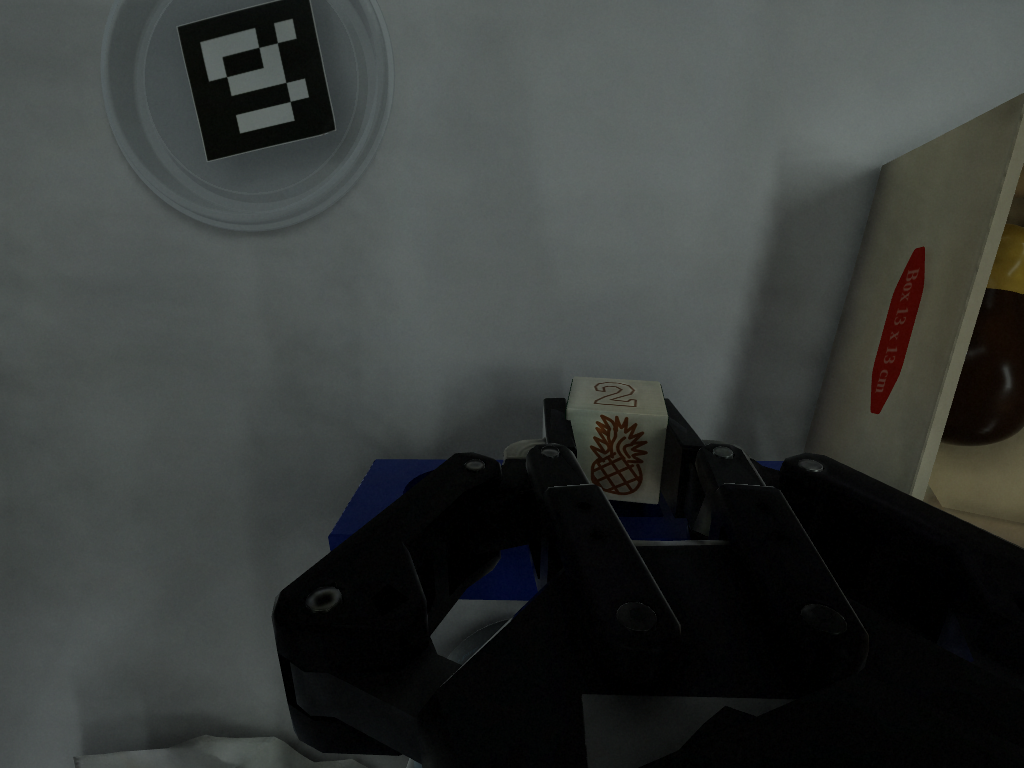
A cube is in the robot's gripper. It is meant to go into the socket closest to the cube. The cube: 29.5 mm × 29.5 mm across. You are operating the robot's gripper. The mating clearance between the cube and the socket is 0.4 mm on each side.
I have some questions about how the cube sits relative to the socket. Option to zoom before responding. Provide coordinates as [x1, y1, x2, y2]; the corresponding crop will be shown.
[500, 360, 720, 580]
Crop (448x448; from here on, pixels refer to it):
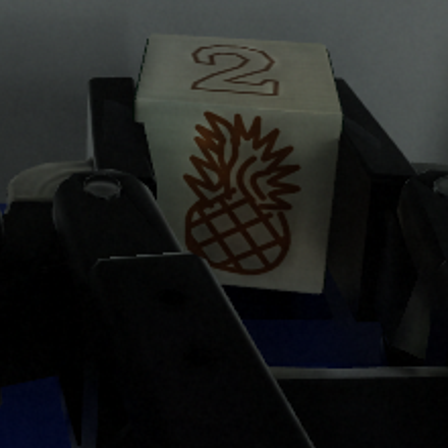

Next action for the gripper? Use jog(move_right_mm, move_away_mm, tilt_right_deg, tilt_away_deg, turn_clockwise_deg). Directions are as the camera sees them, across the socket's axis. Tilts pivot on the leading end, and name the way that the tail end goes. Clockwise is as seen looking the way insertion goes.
jog(-0.1, 2.5, -1, 0, -8)

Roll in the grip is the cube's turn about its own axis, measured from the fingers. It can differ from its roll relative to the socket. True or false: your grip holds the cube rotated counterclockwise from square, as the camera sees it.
False

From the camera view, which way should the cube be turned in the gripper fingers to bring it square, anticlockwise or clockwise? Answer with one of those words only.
anticlockwise

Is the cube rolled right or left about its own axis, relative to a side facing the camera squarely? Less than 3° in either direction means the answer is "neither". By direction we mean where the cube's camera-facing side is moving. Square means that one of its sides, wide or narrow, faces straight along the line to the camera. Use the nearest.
neither
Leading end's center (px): [224, 236]
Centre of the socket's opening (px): [221, 266]
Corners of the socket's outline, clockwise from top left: [127, 220], [295, 221], [334, 320], [136, 318]
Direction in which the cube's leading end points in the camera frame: [0.00, 0.94, 0.35]
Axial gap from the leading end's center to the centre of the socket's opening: 7.1 mm
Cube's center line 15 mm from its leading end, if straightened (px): [228, 154]
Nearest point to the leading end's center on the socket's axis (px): [223, 229]
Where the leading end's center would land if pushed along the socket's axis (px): [222, 274]
